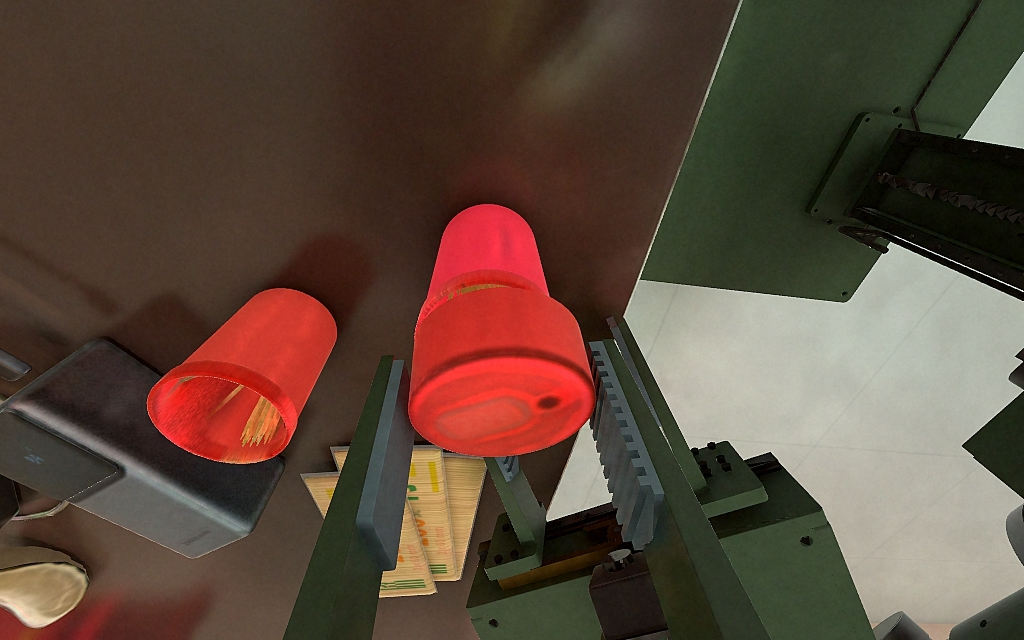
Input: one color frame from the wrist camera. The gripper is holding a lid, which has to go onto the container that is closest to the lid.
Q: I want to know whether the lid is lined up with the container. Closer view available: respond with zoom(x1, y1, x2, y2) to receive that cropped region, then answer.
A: zoom(300, 140, 650, 490)
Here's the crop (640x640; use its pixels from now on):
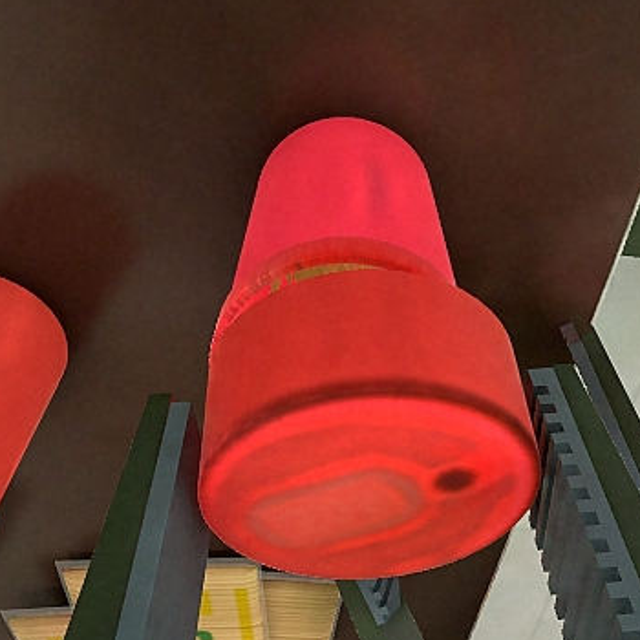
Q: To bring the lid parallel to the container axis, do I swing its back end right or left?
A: left
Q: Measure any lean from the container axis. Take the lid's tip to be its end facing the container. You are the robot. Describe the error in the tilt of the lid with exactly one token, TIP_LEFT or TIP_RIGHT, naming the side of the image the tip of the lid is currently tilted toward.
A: TIP_LEFT
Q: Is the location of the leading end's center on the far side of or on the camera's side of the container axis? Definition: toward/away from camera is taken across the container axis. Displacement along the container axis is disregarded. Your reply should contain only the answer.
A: camera's side
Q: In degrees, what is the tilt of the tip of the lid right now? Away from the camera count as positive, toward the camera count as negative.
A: -12°
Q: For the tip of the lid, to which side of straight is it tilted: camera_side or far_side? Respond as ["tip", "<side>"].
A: ["tip", "camera_side"]
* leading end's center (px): x=363, y=385
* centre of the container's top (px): x=345, y=375
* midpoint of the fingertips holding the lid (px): x=367, y=437
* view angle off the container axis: 37°
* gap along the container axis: 6 mm
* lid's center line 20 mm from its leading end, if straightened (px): x=367, y=468
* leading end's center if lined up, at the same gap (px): x=345, y=395
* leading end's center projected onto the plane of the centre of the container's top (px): x=363, y=364
